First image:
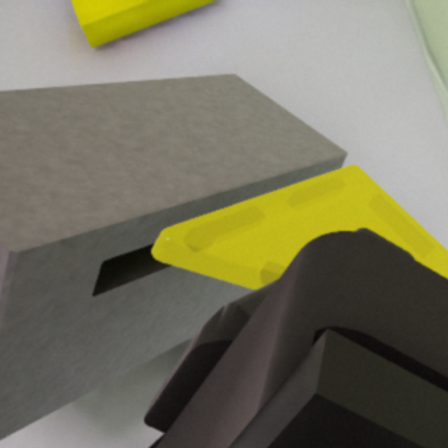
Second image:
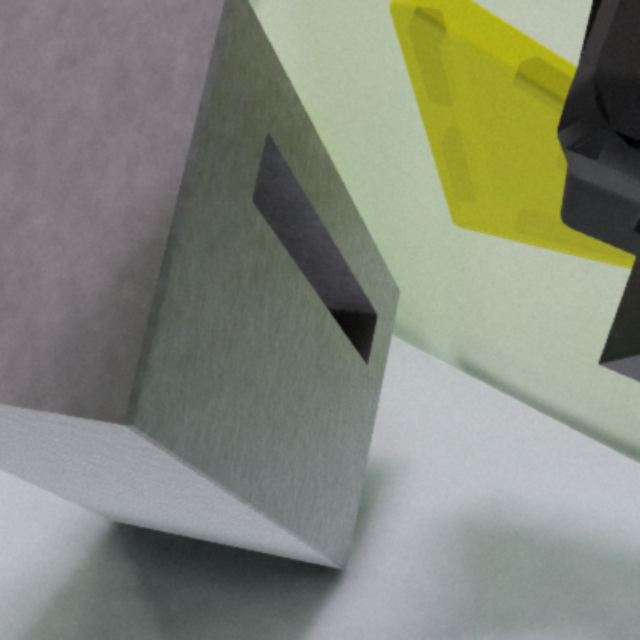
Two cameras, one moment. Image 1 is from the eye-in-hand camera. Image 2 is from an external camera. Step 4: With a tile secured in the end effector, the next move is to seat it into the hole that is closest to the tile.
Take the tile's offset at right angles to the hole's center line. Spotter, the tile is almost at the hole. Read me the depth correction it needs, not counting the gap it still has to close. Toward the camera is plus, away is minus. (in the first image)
-18.8 mm
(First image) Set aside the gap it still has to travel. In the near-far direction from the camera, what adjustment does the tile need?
Move it farther from the camera.
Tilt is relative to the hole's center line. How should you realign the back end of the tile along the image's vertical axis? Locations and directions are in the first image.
Tilt it up
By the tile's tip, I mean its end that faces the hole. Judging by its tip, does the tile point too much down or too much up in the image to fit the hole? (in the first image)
up
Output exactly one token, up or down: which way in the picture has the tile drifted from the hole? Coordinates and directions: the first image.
up
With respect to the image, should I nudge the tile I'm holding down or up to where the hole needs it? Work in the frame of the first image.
down
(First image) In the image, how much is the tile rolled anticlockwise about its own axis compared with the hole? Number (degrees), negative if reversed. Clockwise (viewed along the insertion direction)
-0.6
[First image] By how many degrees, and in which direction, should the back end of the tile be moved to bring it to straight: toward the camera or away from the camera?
6.0°, toward the camera
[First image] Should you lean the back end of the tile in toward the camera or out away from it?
toward
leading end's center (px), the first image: (271, 198)
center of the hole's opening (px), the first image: (220, 233)
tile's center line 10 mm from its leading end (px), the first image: (303, 229)
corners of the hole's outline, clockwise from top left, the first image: (102, 261), (310, 189), (298, 215), (91, 297)
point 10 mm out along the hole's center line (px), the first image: (250, 257)
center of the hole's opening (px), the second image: (325, 267)
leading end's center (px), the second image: (431, 117)
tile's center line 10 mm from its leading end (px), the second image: (500, 131)
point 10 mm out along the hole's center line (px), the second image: (392, 274)
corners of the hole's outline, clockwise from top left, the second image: (267, 130), (377, 315), (367, 366), (251, 200)
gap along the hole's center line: 13.1 mm
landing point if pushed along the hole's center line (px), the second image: (342, 113)
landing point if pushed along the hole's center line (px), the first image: (227, 165)
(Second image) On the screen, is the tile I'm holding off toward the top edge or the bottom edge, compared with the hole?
top
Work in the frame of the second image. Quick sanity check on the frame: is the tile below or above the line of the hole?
Above
